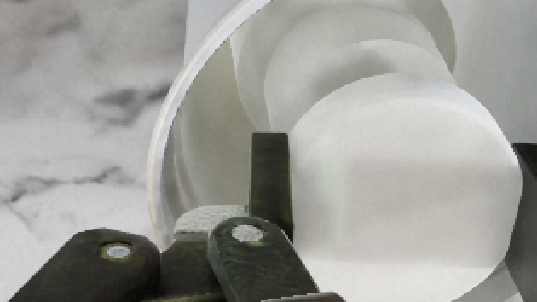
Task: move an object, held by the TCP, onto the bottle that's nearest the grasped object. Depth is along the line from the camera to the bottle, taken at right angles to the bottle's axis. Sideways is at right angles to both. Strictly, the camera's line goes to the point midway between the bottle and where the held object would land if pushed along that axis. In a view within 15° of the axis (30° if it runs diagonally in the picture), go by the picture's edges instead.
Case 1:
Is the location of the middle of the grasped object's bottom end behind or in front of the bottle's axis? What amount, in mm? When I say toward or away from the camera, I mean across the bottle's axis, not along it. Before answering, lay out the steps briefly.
Leading end at (390, 183), bottle at (367, 125)
Gap along the axis ≈ 17.5 mm
Pushed straight on, it lands at (371, 134)
Its miss has a component of 10.8 px away from the viewer
Scale that way ≈ 3.73 px/mm
Offset = 10.8 / 3.73 = 2.9 mm
So: 2.9 mm behind

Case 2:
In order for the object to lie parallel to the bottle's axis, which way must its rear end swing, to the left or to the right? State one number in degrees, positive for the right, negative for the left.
+1

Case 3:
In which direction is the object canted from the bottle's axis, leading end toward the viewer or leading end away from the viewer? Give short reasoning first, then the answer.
If it were straight, the object would be seen about 40° from end-on
It's seen about 28° from end-on
Its rear end leans 40 - 28 = 12° toward the viewer, so its leading end points away from the viewer
So: away
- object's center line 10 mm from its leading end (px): (398, 207)
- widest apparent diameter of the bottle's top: 192 px
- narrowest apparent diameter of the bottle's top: 152 px
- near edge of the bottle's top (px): (337, 47)
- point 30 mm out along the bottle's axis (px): (400, 213)
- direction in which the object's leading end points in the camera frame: [-0.02, -0.47, 0.88]
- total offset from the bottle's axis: 2.9 mm
